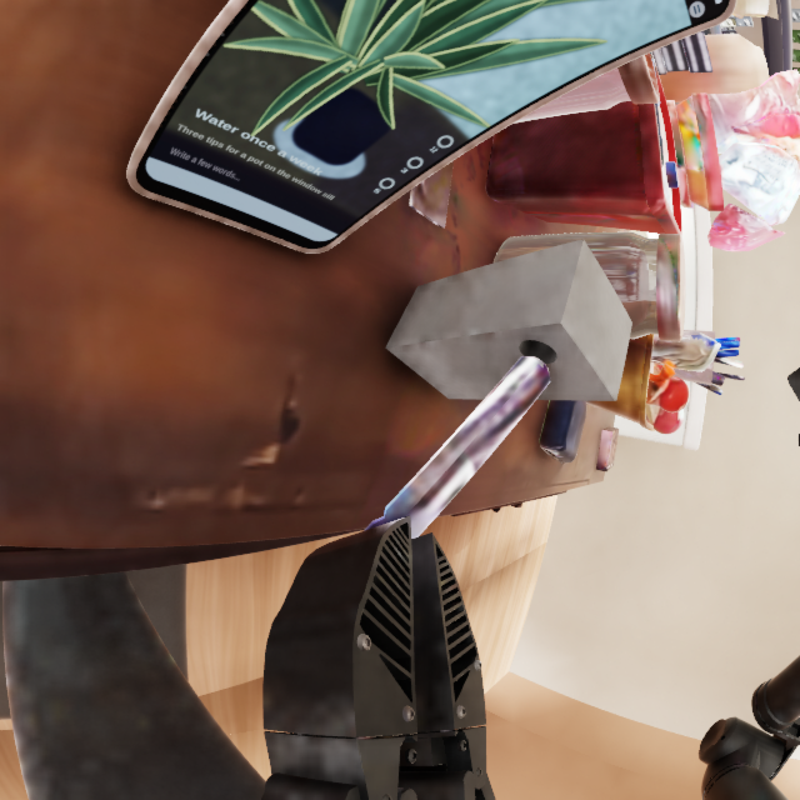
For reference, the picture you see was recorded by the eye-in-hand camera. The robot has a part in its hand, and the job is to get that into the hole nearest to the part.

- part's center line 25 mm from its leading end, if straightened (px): (516, 431)
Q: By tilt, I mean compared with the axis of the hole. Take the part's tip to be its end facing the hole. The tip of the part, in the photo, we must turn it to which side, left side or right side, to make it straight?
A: left
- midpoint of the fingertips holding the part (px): (385, 539)
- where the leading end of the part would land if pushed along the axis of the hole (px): (542, 354)
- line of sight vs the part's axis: 68.1°
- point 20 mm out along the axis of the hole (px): (520, 403)
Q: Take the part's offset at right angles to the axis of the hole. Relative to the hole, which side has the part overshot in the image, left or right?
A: Right
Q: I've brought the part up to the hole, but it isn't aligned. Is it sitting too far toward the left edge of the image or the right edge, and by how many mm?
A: The right edge, 1.8 mm
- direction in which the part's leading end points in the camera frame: [0.67, -0.73, 0.10]
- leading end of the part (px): (539, 364)
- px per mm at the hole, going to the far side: 1.5
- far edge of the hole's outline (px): (534, 361)
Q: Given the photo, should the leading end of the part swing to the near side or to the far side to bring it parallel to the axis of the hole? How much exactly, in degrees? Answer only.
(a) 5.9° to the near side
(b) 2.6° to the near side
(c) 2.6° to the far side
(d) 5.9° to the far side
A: d
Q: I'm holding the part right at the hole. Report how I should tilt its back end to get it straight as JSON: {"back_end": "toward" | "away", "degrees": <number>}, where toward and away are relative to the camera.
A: {"back_end": "toward", "degrees": 5.9}
